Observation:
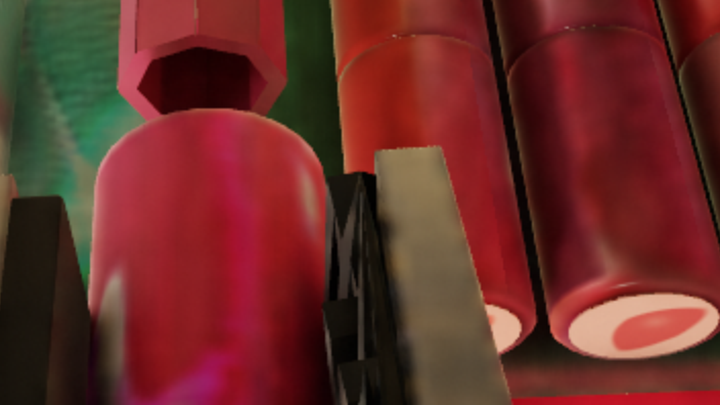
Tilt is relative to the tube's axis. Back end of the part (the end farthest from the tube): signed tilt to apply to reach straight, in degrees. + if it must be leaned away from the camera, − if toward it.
12°
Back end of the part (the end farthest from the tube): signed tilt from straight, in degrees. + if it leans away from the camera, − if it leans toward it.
-12°
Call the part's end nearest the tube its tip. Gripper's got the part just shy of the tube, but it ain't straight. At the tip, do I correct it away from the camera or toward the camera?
Toward
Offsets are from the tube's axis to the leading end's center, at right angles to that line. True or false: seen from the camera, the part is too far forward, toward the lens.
False
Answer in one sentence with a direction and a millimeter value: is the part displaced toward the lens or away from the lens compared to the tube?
It is displaced 2 mm away from the lens.
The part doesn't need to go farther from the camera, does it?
No, it doesn't.
